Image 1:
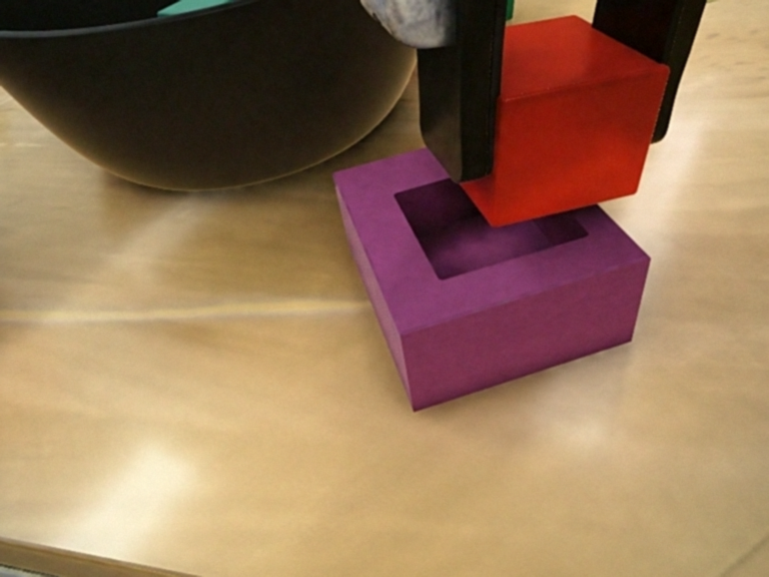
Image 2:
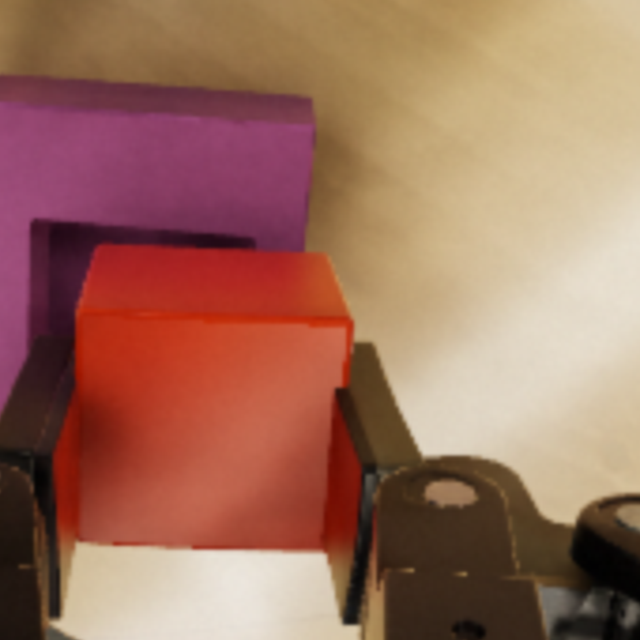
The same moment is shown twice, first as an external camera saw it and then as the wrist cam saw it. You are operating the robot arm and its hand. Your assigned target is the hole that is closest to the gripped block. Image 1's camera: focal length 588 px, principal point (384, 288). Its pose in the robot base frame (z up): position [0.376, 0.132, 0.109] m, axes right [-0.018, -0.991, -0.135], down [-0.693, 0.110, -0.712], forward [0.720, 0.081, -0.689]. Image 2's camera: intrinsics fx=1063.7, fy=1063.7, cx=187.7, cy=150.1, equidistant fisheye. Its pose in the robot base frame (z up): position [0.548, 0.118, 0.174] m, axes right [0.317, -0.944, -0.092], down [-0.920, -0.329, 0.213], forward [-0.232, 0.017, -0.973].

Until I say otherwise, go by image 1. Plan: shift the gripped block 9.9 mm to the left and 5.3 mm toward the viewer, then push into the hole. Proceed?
Not yet. Tilt the gripped block's back end 4 deg to the left and 3 deg toward the viewer, pivoting on its leading end. Then make that move, and slide it straight in.
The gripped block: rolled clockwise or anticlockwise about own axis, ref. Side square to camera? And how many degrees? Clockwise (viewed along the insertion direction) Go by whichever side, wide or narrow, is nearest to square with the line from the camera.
31 deg anticlockwise
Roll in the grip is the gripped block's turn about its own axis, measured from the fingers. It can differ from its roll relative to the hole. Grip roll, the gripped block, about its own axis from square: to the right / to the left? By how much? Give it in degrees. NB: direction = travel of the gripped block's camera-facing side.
0 deg
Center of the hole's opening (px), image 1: (484, 212)
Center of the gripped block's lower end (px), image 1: (529, 172)
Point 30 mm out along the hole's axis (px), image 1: (481, 87)
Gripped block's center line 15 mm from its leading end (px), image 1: (537, 108)
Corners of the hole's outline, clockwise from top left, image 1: (392, 193), (520, 157), (590, 235), (439, 281)
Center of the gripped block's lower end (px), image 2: (206, 354)
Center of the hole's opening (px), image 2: (136, 333)
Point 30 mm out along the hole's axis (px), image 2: (103, 423)
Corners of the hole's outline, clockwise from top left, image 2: (29, 217), (256, 237), (238, 442), (27, 419)
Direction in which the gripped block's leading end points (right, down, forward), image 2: [0.01, -0.21, 0.98]
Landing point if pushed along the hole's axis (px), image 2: (210, 336)
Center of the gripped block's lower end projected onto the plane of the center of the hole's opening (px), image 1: (528, 198)
